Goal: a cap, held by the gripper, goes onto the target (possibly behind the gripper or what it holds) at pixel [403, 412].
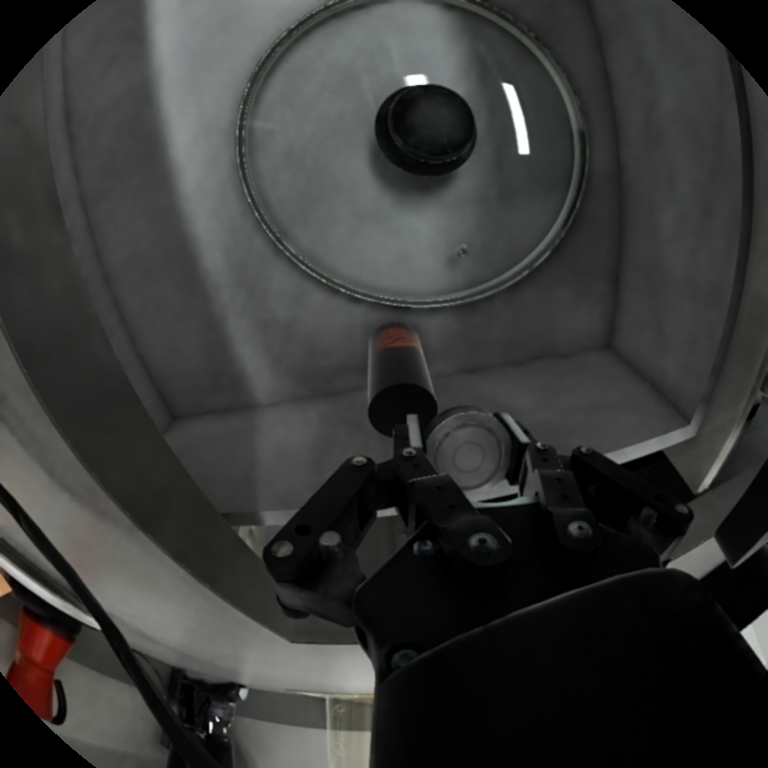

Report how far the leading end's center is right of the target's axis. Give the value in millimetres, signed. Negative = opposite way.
26.2
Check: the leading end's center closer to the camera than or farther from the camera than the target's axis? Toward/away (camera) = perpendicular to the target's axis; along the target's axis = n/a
closer
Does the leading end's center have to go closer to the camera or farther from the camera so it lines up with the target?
farther
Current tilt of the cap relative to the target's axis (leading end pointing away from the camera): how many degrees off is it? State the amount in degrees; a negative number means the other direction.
23
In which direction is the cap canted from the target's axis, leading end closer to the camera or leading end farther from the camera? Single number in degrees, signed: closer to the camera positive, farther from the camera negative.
-23
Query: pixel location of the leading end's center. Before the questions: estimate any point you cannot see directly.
(462, 447)
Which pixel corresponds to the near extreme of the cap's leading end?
(454, 406)
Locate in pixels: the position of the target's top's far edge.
(410, 438)
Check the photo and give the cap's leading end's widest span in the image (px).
86 px
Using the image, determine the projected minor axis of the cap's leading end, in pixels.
77 px
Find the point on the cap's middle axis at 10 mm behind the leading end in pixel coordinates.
(467, 455)
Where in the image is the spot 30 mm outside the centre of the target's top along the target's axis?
(407, 449)
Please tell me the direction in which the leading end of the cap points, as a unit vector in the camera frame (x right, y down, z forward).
[0.01, -0.17, 0.99]
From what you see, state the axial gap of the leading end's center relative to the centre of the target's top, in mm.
39.9 mm
